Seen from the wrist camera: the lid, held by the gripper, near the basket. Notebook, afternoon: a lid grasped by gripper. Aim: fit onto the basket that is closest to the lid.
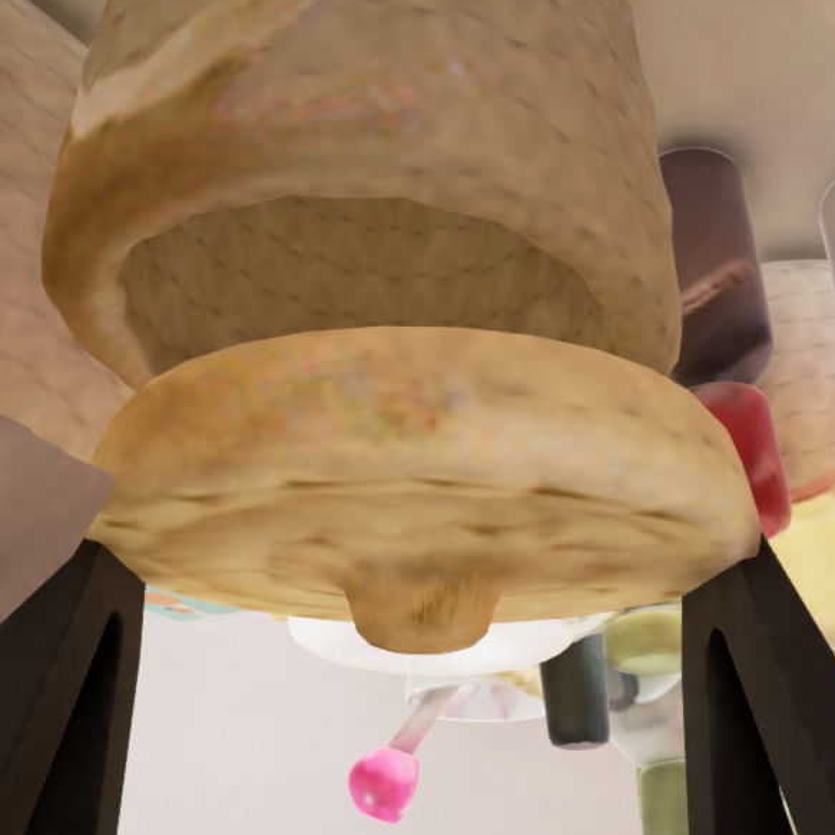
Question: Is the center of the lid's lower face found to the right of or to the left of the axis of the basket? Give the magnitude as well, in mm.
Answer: right, 6.0 mm

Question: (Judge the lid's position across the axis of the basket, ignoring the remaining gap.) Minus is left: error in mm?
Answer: 6.0 mm

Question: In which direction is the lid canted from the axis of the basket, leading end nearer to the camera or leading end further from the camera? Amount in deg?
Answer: nearer, 8°

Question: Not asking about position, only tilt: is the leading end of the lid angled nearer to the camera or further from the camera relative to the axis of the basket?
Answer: nearer
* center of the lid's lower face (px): (425, 454)
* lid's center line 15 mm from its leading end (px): (422, 575)
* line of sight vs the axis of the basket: 57°
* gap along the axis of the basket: 13.7 mm
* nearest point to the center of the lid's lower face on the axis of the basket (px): (376, 454)
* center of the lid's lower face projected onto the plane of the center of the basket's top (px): (426, 361)
